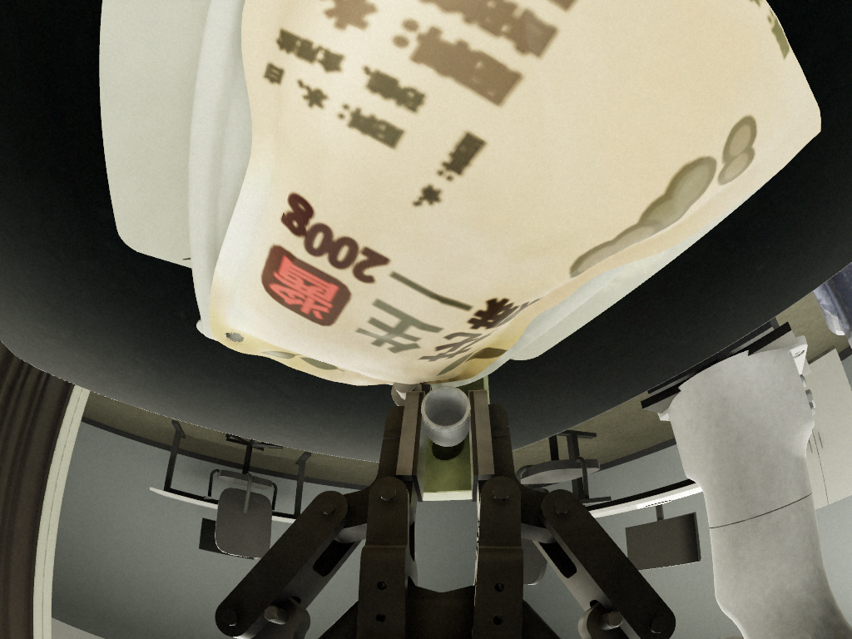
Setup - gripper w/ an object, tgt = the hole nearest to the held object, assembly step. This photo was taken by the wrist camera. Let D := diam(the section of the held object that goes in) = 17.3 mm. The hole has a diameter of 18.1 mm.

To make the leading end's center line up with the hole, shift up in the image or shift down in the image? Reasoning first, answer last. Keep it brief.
Leading end at [447, 427], hole at [445, 441]
Gap along the axis ≈ 30.2 mm
Pushed straight in, it lands at [459, 446]
Its miss has a component of 5.7 px down in the image
Scale that way ≈ 2.02 px/mm
Offset = 5.7 / 2.02 = 2.8 mm
So: up

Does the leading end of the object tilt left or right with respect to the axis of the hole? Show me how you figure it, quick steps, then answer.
Leading end at [447, 427]
10 mm back along its center line: [446, 417]
If it were straight, that would be at [442, 420]
The difference has a component of 3.8 px right
At about 2.66 px/mm, that's 3.8 / 2.66 = 1.4 mm
Its rear end leans asin(1.4 / 10) = 8° that way, so its leading end points left
So: left

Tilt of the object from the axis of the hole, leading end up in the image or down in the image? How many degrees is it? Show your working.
Leading end at [447, 427]
10 mm back along its center line: [446, 417]
If it were straight, that would be at [442, 420]
The difference has a component of 2.6 px up in the image
At about 2.52 px/mm, that's 2.6 / 2.52 = 1.0 mm
Its rear end leans asin(1.0 / 10) = 6° that way, so its leading end points down in the image
So: down, 6°

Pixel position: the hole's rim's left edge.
[426, 442]

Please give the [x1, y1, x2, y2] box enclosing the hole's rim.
[426, 423, 464, 460]

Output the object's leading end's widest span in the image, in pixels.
43 px

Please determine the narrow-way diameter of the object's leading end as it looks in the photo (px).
39 px

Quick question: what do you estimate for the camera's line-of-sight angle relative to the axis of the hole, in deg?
19°

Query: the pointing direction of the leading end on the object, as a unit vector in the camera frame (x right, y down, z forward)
[0.09, 0.64, 0.76]

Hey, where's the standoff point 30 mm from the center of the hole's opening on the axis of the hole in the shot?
[431, 422]

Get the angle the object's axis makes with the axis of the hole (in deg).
10°
